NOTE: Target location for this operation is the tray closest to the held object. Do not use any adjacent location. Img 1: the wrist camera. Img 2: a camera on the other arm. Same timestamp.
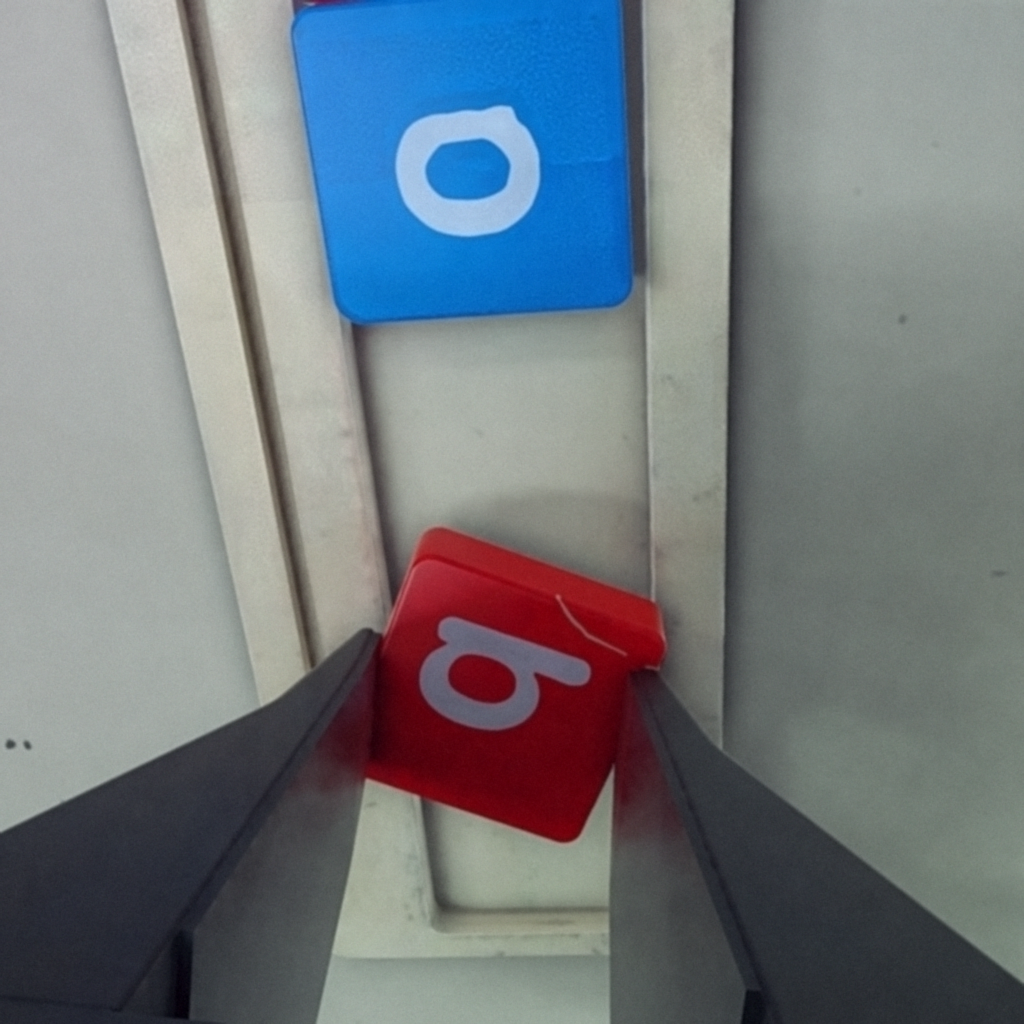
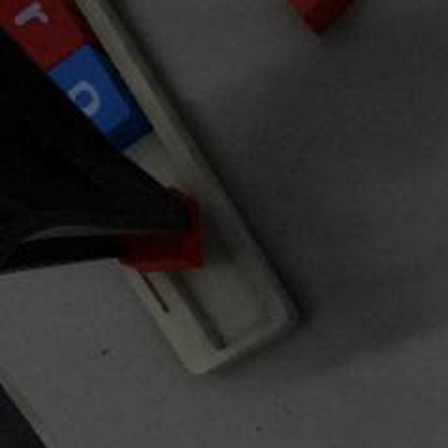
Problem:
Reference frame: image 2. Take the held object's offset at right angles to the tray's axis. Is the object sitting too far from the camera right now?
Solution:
Yes

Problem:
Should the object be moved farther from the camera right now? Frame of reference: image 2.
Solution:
No

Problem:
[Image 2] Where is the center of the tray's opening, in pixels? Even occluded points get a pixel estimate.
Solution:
(181, 236)

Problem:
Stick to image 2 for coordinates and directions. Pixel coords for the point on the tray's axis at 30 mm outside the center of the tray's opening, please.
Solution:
(100, 207)

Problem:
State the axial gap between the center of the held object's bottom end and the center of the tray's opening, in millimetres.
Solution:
3.3 mm

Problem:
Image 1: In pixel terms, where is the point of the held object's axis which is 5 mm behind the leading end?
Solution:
(501, 689)

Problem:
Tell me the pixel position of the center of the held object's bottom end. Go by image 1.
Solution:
(503, 669)

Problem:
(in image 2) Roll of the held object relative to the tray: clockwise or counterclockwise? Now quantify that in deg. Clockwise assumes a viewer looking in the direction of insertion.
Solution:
Clockwise, 24 degrees

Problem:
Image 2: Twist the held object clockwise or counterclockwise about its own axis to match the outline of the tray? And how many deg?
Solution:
Counterclockwise, 24 degrees

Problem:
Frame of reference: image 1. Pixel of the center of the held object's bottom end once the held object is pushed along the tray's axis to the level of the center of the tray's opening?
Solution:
(505, 654)

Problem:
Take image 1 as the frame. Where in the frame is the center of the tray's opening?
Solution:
(521, 652)

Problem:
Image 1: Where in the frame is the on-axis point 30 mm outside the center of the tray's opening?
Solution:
(510, 818)

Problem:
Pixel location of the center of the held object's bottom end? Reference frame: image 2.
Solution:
(170, 236)

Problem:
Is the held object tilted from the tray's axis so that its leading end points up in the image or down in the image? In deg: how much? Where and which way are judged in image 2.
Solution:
Down, 6 degrees

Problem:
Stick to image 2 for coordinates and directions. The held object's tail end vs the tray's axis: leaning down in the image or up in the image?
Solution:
Up

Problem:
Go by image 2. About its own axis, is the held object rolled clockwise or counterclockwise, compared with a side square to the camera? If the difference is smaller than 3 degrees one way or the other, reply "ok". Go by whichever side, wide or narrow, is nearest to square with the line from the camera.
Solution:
Counterclockwise

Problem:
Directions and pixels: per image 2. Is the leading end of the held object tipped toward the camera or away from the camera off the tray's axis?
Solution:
Toward

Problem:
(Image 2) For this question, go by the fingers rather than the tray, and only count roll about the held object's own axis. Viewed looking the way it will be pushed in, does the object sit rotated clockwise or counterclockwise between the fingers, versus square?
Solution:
clockwise

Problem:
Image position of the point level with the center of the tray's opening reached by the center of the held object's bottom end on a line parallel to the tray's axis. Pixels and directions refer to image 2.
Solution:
(178, 239)
